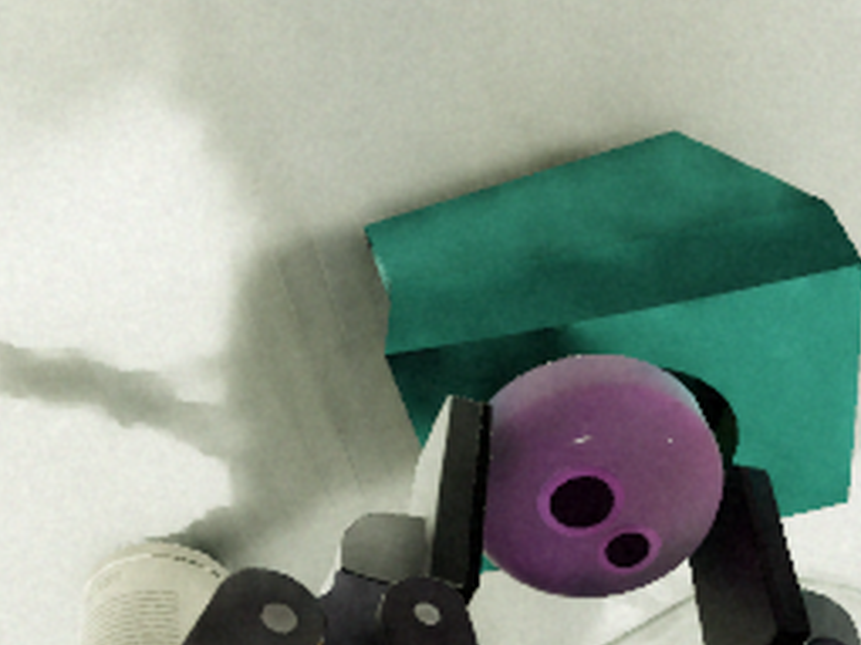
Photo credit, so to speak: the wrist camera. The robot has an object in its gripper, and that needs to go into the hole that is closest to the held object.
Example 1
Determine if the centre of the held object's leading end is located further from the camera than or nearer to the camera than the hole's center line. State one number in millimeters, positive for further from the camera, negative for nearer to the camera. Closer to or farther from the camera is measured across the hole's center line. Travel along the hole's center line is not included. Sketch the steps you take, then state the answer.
Leading end at (585, 459), hole at (616, 456)
Gap along the axis ≈ 13.7 mm
Pushed straight in, it lands at (578, 407)
Its miss has a component of 54.4 px nearer to the camera
Scale that way ≈ 3.36 px/mm
Offset = 54.4 / 3.36 = 16.2 mm
Final answer: -16.2
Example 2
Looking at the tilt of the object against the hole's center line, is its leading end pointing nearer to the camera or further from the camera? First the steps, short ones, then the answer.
If it were straight, the object would be seen about 49° from end-on
It's seen about 35° from end-on
Its rear end leans 49 - 35 = 14° nearer to the camera, so its leading end points further from the camera
Final answer: Further
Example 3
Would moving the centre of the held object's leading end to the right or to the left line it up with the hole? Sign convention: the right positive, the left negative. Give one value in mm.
6.1
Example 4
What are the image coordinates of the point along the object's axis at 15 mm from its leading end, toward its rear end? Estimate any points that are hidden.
(597, 508)
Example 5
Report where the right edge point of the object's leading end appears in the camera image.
(706, 434)
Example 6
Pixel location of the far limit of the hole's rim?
(626, 528)
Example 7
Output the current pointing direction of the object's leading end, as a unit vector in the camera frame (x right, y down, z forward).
[-0.11, -0.25, 0.96]
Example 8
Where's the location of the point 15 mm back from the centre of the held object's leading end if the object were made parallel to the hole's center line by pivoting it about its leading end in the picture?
(593, 524)
